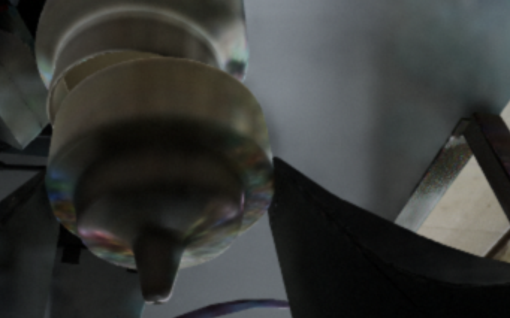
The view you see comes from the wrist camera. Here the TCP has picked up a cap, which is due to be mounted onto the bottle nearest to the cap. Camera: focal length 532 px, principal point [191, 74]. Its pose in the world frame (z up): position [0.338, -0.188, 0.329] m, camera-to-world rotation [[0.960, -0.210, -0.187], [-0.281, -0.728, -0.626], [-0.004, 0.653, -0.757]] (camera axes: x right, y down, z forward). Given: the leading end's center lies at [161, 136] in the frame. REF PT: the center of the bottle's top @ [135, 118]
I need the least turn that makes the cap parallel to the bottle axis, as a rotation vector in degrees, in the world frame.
[-2, -3, 0]
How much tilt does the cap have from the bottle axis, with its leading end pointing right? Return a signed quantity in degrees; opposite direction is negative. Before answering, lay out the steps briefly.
Leading end at [161, 136]
30 mm back along its center line: [162, 229]
If it were straight, that would be at [155, 229]
The difference has a component of 7.0 px right
At about 4.18 px/mm, that's 7.0 / 4.18 = 1.7 mm
Its rear end leans asin(1.7 / 30) = 3° that way, so its leading end points left
So: -3
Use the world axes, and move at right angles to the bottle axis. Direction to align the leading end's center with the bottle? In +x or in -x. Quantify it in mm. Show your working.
Move right ≈ -7.7 mm, along [0.92, -0.39, 0.00]
Move away from the camera ≈ 2.8 mm, along [-0.39, -0.92, 0.00]
x: -7.7 × 0.92 + 2.8 × -0.39 = -8.2 mm
So: -x, 8.2 mm
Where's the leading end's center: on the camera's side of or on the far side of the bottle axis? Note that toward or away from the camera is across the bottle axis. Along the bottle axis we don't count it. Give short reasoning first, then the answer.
Leading end at [161, 136], bottle at [135, 118]
Gap along the axis ≈ 9.0 mm
Pushed straight on, it lands at [162, 113]
Its miss has a component of 6.8 px towards the camera
Scale that way ≈ 2.38 px/mm
Offset = 6.8 / 2.38 = 2.9 mm
So: Camera's side
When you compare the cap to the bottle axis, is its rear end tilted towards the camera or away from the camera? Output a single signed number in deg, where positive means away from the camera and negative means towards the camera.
0
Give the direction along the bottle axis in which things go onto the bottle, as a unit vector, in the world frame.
[0.00, 0.00, -1.00]
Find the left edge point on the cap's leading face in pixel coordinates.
[54, 131]
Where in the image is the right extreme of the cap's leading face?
[263, 140]
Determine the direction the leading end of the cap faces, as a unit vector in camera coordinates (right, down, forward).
[-0.05, -0.66, 0.75]
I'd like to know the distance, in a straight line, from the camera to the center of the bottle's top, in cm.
15.9 cm
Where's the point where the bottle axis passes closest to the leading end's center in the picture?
[133, 140]
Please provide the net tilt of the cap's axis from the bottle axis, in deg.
3°
